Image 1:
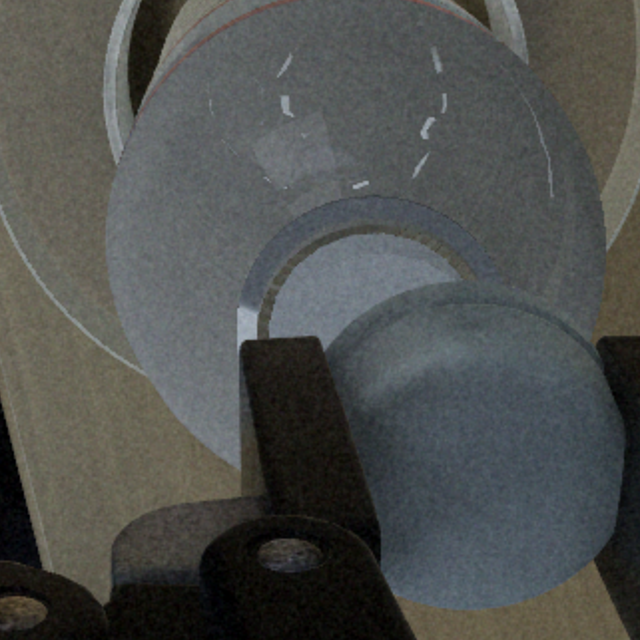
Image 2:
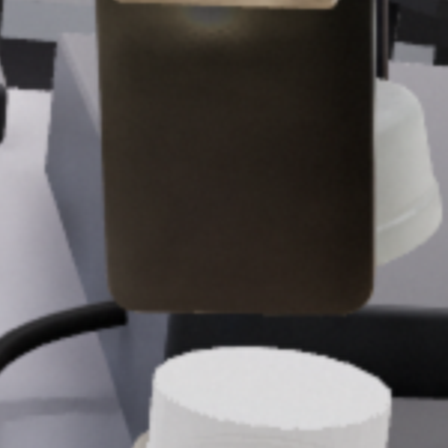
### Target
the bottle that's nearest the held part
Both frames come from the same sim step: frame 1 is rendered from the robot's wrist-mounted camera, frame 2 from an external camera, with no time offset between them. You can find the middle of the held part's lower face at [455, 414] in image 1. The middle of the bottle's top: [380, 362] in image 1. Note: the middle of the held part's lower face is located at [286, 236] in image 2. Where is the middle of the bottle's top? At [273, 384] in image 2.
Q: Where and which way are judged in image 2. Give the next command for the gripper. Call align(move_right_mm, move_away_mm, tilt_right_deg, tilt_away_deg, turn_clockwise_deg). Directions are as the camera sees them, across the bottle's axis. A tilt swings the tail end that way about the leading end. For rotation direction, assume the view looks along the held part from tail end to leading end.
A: align(0.3, 5.7, 14, 4, 0)
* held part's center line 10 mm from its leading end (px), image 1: [475, 478]
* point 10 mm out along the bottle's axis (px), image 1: [388, 392]
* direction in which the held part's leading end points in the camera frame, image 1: [0.00, -0.36, 0.93]
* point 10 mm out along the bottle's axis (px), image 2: [284, 282]
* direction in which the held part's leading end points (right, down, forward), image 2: [0.11, 0.94, 0.31]
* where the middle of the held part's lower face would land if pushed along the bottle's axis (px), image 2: [267, 404]
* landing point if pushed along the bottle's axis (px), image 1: [437, 363]
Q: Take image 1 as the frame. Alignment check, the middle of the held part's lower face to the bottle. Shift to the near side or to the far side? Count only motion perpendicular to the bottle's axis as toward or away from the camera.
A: near side
